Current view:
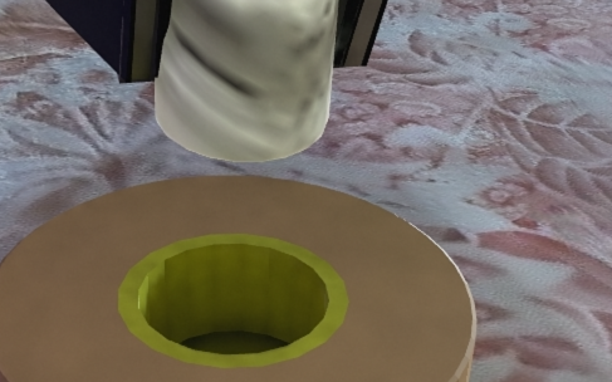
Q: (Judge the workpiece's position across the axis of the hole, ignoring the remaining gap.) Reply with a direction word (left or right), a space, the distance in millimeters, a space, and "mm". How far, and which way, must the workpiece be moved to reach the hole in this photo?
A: left 0.9 mm
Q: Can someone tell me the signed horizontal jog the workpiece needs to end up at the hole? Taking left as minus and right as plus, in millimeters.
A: -0.9 mm
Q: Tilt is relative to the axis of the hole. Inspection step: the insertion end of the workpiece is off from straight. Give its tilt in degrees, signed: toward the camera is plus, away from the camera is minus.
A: -2°
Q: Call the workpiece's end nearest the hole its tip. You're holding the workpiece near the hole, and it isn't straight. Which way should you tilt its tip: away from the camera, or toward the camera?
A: toward
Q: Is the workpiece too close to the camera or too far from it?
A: Too far
